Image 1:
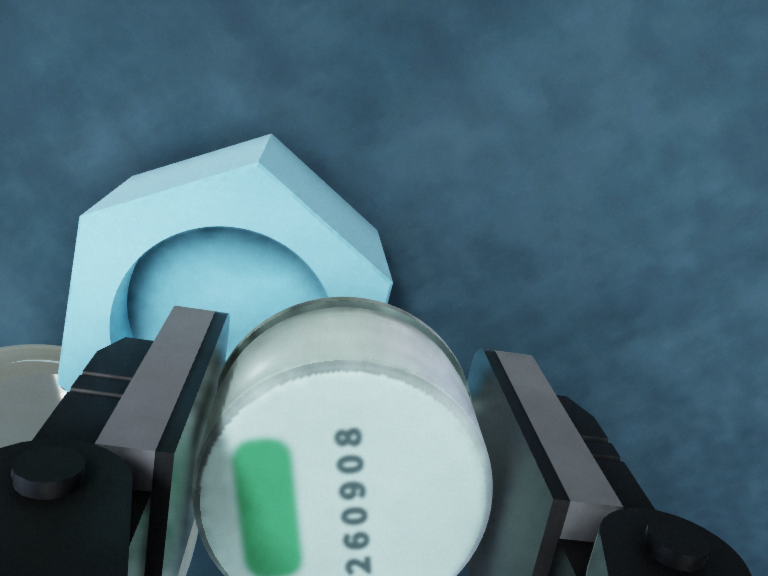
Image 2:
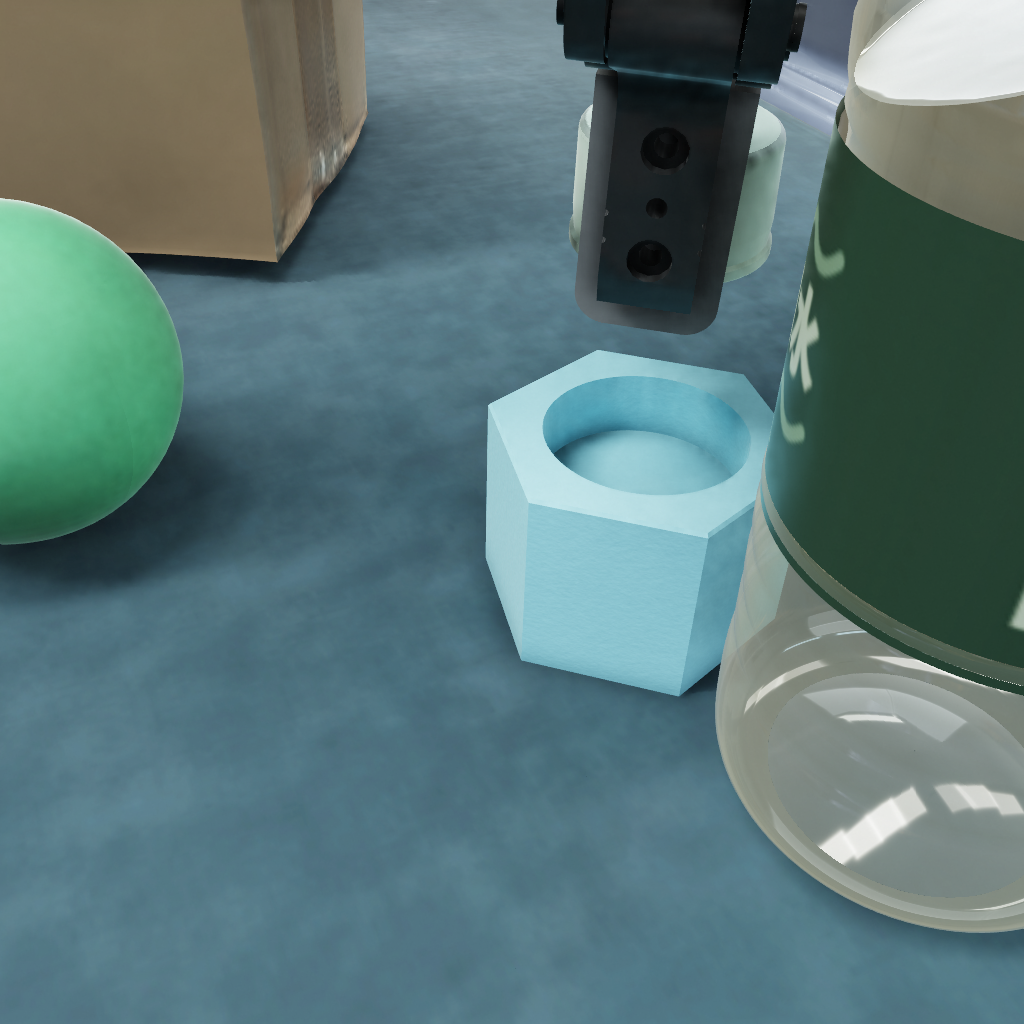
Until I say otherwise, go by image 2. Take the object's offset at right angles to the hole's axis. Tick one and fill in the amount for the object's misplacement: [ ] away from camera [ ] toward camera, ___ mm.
Away from camera, 18.3 mm
